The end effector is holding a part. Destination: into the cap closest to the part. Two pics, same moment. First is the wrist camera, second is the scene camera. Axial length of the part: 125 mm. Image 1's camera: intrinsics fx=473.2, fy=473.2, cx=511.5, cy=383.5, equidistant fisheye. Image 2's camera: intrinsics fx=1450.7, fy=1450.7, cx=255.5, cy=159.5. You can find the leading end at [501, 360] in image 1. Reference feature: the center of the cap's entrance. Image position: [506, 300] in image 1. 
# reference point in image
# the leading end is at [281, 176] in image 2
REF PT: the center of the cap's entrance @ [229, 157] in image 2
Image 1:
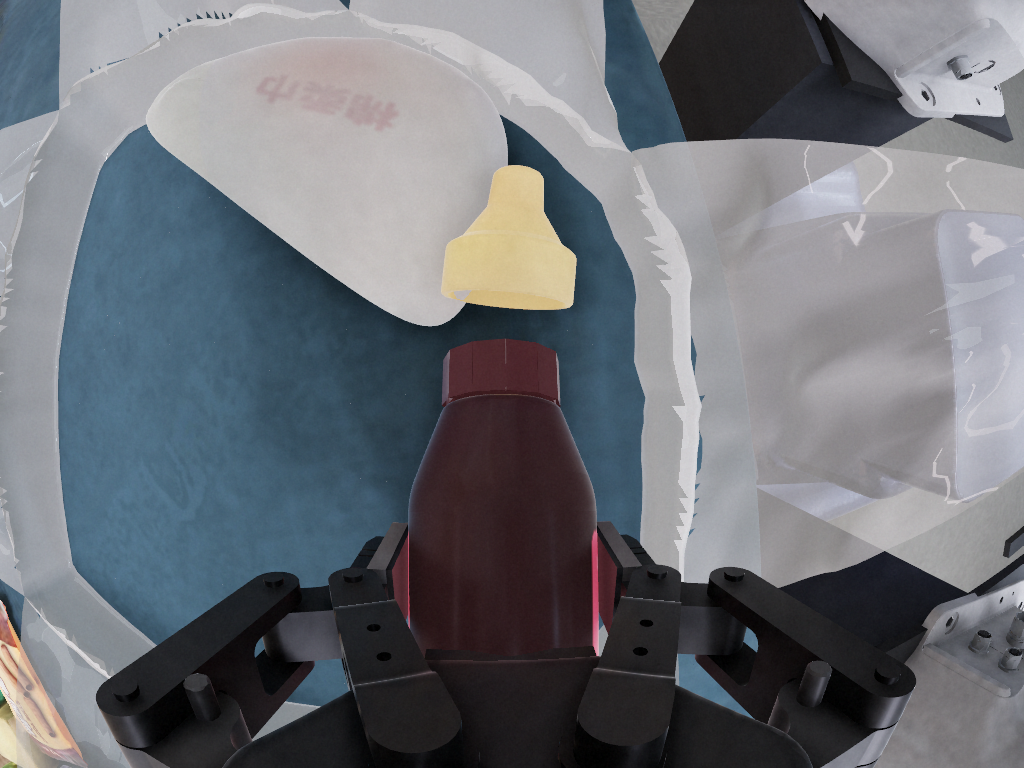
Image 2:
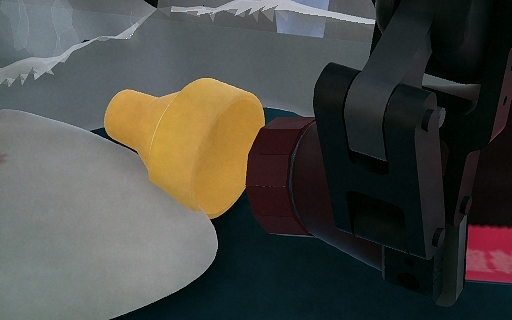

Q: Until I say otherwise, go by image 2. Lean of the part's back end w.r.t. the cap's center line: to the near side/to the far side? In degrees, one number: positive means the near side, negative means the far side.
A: 13
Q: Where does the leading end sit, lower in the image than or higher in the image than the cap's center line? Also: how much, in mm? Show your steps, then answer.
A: Leading end at [281, 176], cap at [229, 157]
Gap along the axis ≈ 19.7 mm
Pushed straight in, it lands at [229, 155]
Its miss has a component of 1.4 px toward the top of the picture
Scale that way ≈ 3.15 px/mm
Offset = 1.4 / 3.15 = 0.4 mm
=> Higher, 0.4 mm
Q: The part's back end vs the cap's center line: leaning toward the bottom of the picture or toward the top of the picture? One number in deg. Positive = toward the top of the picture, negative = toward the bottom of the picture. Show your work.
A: Leading end at [281, 176]
50 mm back along its center line: [420, 181]
If it were straight, that would be at [423, 233]
The difference has a component of 46.8 px toward the top of the picture
At about 3.4 px/mm, that's 46.8 / 3.4 = 13.8 mm
Its back end leans asin(13.8 / 50) = 16° that way, so its leading end points toward the bottom of the picture
=> 16
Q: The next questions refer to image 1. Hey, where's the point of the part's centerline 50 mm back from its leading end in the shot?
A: [502, 518]
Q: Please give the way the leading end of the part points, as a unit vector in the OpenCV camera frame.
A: [-0.01, -0.96, 0.29]
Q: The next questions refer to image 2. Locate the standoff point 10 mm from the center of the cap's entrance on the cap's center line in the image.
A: [255, 167]
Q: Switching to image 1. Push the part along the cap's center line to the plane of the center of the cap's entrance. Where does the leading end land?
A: [506, 300]
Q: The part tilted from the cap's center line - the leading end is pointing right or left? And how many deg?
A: Left, 5°
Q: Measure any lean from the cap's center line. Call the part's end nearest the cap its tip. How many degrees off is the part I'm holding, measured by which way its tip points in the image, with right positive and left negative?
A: -5°
